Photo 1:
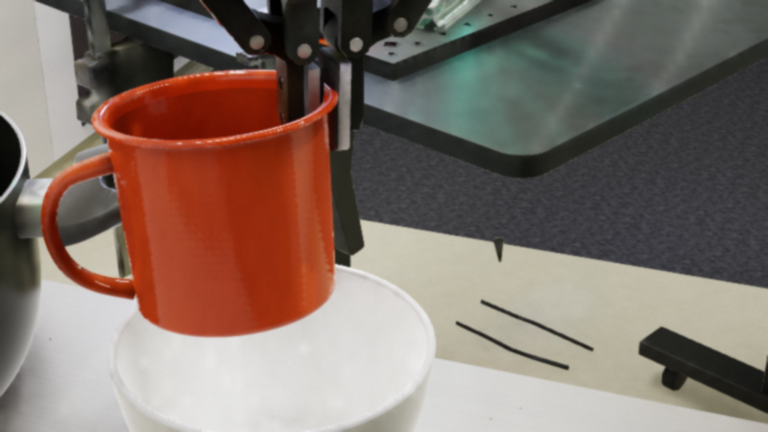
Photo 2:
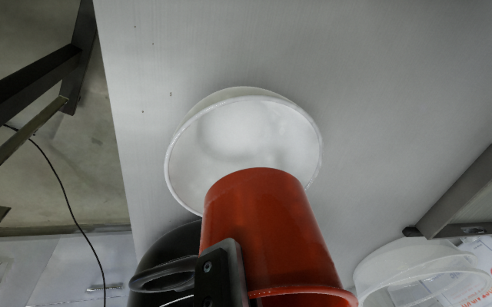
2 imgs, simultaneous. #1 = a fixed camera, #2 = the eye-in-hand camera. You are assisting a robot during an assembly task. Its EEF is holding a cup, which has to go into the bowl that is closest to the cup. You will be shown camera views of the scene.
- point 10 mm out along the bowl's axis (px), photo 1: [272, 317]
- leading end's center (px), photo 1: [237, 295]
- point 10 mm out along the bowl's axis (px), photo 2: [250, 180]

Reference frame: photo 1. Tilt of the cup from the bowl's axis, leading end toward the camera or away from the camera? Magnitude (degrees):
6 degrees toward

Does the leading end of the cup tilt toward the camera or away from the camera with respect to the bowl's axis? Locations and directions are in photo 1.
toward
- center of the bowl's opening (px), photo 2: [248, 171]
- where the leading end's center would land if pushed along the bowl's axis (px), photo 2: [249, 183]
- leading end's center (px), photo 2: [254, 200]
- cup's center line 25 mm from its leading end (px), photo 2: [258, 229]
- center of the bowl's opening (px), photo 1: [273, 338]
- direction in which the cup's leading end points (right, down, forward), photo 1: [0.06, 0.93, 0.37]

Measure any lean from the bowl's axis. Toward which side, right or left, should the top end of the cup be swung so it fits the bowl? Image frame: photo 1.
right
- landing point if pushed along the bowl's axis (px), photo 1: [240, 337]
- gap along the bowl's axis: 19.7 mm
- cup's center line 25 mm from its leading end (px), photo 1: [230, 237]

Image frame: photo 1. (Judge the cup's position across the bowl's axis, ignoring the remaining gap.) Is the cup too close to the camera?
No.
